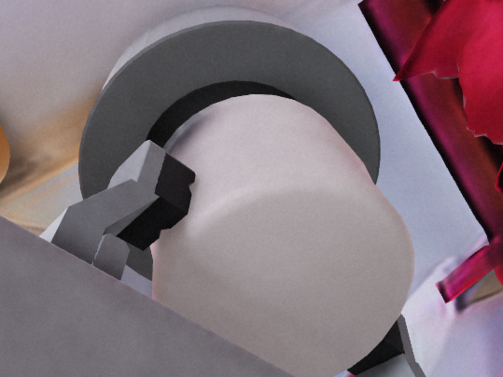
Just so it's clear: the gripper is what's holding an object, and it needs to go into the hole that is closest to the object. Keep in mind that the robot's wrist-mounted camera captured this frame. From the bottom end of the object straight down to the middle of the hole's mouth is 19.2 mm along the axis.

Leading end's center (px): (253, 191)
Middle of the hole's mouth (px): (236, 173)
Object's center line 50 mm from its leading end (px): (286, 286)
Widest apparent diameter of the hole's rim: 191 px
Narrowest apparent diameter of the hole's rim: 172 px
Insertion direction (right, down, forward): [-0.15, -0.34, 0.93]
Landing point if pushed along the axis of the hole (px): (246, 168)
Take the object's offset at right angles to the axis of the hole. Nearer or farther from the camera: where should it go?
farther
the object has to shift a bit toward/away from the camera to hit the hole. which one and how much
away, 1.1 mm
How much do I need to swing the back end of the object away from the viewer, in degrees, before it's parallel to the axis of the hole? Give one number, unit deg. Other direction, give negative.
-2
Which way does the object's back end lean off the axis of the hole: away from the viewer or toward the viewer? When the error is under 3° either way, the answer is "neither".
neither
